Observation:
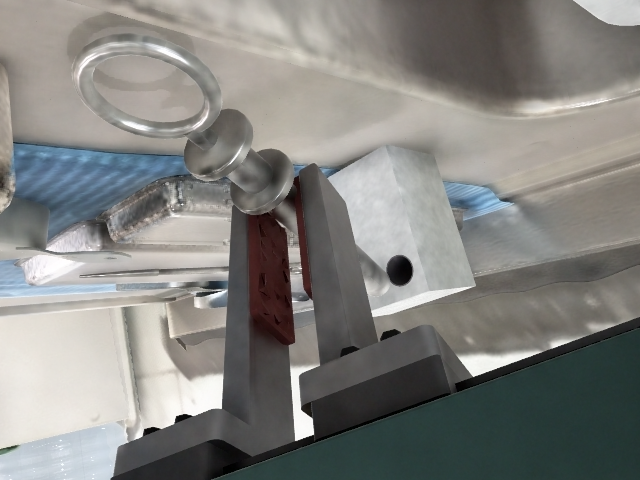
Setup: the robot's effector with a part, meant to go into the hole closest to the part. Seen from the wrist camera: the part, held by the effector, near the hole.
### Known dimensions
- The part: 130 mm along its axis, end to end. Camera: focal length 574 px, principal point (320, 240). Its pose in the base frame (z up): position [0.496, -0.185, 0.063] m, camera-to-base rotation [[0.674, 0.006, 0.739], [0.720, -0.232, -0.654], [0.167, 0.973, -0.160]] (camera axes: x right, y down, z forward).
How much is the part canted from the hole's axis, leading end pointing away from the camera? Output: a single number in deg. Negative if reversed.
13

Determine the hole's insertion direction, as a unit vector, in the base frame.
[1.00, 0.00, 0.00]

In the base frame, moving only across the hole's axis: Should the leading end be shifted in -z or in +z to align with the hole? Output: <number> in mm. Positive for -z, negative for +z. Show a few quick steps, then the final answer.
Move down in the image ≈ -4.7 mm, along [0.00, -0.13, 0.99]
Move away from the camera ≈ 3.4 mm, along [0.00, -0.99, -0.13]
z: -4.7 × 0.99 + 3.4 × -0.13 = -5.1 mm
Answer: 5.1

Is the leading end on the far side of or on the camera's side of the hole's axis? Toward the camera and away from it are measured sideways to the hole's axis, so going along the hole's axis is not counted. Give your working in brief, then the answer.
Leading end at (378, 284), hole at (399, 270)
Gap along the axis ≈ 18.6 mm
Pushed straight in, it lands at (408, 282)
Its miss has a component of 7.5 px towards the camera
Scale that way ≈ 2.18 px/mm
Offset = 7.5 / 2.18 = 3.4 mm
Answer: Camera's side

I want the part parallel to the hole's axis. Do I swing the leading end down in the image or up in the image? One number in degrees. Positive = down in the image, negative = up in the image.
-22

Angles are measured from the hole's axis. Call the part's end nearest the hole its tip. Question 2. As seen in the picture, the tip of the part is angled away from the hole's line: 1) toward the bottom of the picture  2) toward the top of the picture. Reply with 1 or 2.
1

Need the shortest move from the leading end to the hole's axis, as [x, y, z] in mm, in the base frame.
[0.0, -2.8, -5.1]
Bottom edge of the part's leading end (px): (377, 298)
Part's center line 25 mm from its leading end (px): (348, 258)
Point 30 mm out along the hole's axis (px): (350, 273)
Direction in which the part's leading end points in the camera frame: [0.48, 0.40, 0.78]
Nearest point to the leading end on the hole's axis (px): (370, 272)
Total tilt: 26°
